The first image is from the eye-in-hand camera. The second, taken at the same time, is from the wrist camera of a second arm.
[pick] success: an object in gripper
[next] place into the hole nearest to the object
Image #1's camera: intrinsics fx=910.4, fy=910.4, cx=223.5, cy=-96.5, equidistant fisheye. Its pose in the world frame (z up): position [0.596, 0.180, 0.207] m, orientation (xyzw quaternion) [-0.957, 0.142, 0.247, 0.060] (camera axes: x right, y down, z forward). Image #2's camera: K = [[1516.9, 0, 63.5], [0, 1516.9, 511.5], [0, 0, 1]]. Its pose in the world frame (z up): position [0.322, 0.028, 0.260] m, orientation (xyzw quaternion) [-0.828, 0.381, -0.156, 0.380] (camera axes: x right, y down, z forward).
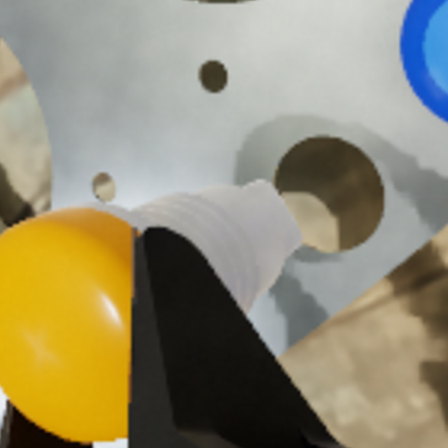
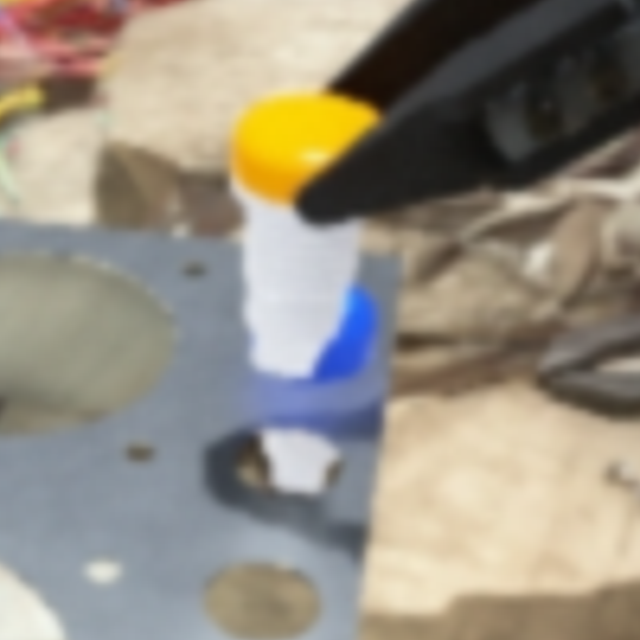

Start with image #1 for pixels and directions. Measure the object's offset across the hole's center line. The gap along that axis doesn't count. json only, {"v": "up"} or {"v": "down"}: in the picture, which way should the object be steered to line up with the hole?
{"v": "down"}
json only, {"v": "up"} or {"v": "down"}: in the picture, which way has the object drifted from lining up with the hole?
{"v": "up"}
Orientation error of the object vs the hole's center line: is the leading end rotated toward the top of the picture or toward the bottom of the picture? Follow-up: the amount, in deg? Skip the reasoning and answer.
up, 0.8°
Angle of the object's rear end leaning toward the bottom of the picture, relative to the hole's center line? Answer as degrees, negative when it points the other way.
0.8
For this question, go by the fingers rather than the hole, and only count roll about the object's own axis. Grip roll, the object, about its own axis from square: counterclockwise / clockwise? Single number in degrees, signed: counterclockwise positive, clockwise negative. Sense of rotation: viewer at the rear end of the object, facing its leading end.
-13.6
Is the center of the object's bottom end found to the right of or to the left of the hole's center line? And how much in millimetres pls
left, 0.9 mm
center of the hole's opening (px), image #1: (327, 195)
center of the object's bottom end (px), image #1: (256, 225)
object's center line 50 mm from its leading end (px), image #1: (44, 345)
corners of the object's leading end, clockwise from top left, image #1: (205, 213), (271, 173), (310, 238), (242, 275)
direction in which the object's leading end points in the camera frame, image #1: [0.48, 0.03, 0.88]
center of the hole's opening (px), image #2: (288, 461)
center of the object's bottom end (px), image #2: (289, 358)
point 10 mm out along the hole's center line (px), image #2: (292, 422)
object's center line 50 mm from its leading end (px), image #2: (314, 119)
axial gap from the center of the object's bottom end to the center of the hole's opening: 25.3 mm
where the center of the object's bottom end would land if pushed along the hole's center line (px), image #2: (281, 459)
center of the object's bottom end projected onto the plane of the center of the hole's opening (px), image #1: (322, 187)
